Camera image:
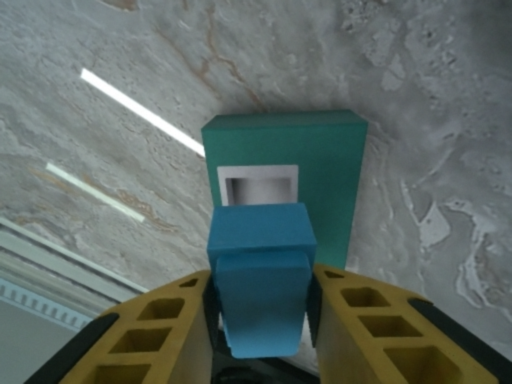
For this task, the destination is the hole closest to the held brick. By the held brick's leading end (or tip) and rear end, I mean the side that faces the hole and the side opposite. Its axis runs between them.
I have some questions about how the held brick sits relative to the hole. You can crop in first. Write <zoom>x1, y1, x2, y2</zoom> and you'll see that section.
<zoom>140, 60, 430, 350</zoom>
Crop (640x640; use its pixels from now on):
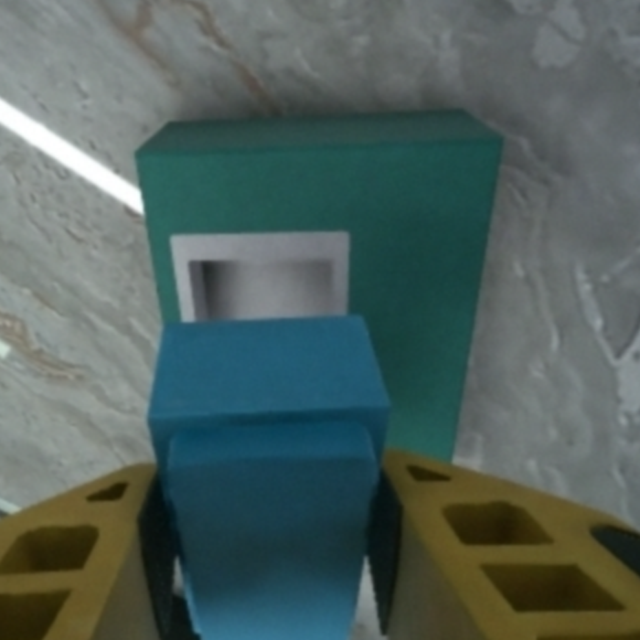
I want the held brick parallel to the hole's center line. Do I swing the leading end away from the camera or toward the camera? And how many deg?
away, 7 degrees
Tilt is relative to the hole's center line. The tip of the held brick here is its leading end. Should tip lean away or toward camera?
away
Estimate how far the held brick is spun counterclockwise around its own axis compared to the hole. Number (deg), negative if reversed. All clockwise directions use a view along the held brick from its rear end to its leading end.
-2
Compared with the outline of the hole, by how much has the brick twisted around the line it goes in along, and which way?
Clockwise, 2°.
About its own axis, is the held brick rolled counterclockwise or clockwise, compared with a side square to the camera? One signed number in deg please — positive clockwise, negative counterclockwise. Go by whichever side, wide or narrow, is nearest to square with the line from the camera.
1
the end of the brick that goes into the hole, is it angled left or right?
left
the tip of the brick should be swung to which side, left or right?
right
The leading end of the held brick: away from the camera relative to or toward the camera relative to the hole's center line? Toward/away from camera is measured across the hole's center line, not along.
toward
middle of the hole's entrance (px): [266, 373]
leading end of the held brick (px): [266, 448]
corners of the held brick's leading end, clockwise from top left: [161, 322], [363, 313], [338, 534], [199, 541]
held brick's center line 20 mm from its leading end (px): [272, 549]
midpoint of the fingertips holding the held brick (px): [267, 465]
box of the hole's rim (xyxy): [187, 258, 333, 465]
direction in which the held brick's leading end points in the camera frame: [-0.03, -0.58, 0.81]
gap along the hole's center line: 38.5 mm
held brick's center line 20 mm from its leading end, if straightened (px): [258, 540]
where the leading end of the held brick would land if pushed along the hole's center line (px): [276, 336]
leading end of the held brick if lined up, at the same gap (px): [253, 489]
